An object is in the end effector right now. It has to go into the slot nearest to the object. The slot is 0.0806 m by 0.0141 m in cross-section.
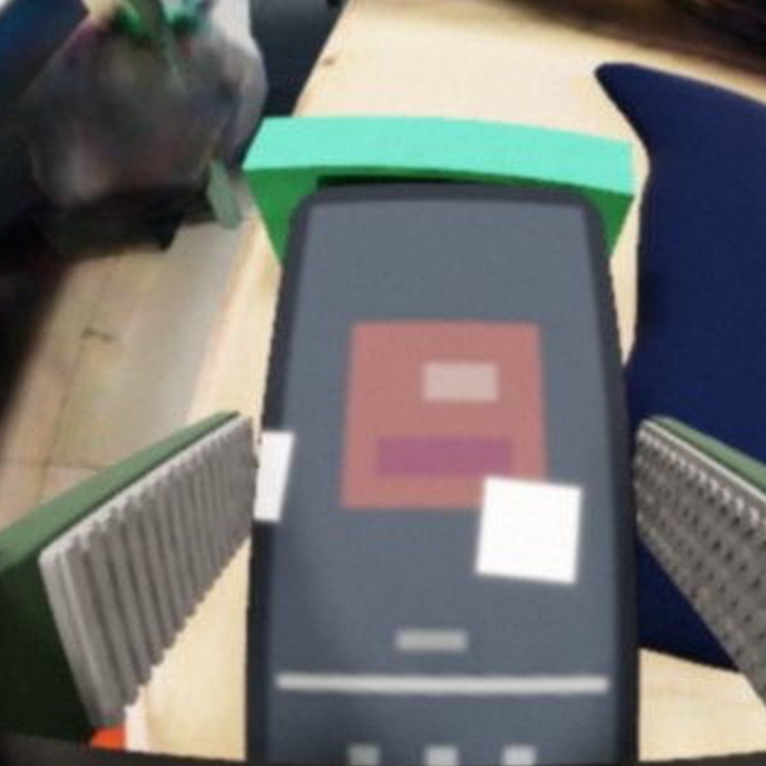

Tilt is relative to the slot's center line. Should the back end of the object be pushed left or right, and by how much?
Left, 6°
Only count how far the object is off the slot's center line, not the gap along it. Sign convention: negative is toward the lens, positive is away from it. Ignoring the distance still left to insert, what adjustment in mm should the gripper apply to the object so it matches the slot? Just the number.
25.4
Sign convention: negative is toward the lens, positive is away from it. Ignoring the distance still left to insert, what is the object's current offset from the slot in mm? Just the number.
-25.4
